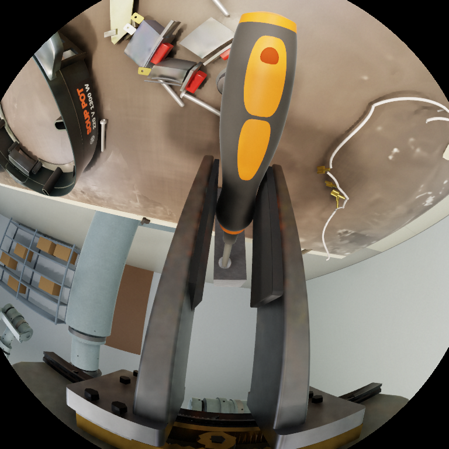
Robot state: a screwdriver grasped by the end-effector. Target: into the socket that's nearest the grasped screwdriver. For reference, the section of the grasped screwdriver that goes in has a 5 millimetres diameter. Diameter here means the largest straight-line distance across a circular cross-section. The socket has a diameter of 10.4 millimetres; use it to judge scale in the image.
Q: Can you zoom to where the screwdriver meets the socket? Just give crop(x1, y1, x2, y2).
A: crop(170, 210, 270, 310)
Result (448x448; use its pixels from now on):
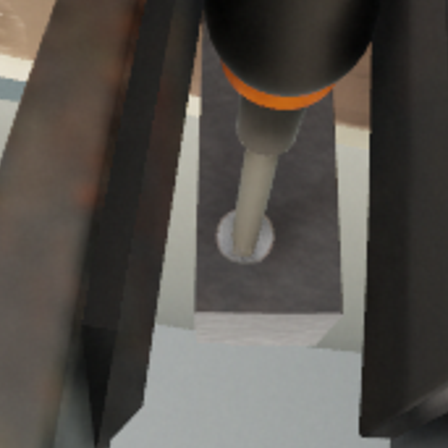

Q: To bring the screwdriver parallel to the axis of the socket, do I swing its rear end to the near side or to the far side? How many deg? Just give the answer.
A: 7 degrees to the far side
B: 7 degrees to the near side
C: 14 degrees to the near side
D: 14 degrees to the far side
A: B

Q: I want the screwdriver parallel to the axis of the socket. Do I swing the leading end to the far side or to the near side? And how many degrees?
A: 7 degrees to the far side

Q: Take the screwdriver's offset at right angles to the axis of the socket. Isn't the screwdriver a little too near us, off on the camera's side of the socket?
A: Yes
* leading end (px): (241, 252)
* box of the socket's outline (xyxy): [218, 210, 272, 261]
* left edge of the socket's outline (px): (218, 231)
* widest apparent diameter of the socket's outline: 54 px
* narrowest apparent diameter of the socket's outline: 51 px
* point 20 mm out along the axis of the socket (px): (251, 203)
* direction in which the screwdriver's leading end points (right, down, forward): [-0.08, 0.57, 0.82]
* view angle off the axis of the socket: 16 degrees
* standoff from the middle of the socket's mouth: 0.02 cm
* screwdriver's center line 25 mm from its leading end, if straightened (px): (248, 213)
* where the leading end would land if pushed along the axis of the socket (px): (241, 253)
